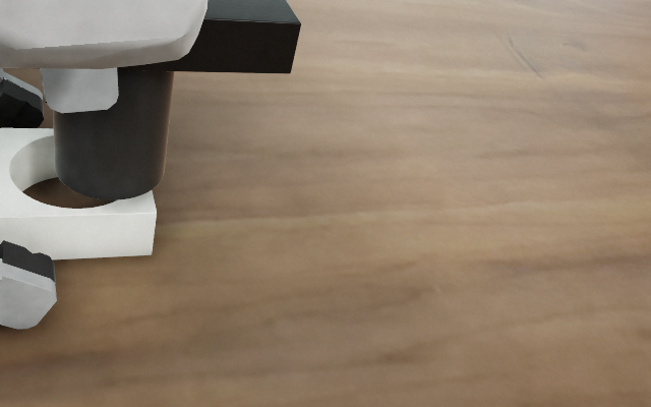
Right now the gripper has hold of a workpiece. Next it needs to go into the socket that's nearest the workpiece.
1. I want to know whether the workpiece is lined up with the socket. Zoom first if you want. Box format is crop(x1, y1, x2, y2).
crop(0, 0, 340, 340)
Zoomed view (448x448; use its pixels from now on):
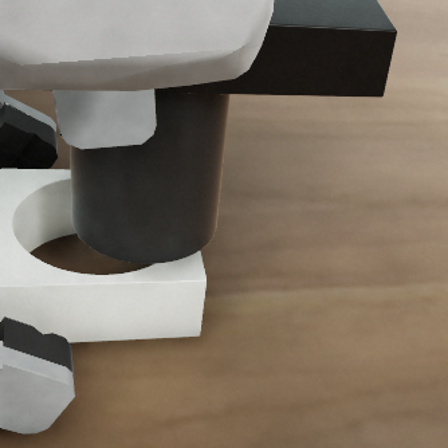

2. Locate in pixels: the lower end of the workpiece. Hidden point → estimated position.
(145, 220)

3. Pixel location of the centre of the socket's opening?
(100, 222)

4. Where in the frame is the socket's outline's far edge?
(103, 176)

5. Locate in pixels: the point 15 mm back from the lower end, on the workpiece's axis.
(147, 172)

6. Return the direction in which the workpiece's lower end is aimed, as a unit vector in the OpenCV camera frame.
[-0.22, 0.76, 0.61]

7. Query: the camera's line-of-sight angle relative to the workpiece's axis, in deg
52

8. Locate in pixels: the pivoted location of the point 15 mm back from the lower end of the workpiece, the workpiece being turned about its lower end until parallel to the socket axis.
(149, 172)

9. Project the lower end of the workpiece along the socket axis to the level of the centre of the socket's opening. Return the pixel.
(145, 224)

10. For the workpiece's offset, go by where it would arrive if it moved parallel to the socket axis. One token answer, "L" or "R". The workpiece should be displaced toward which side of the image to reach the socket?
L
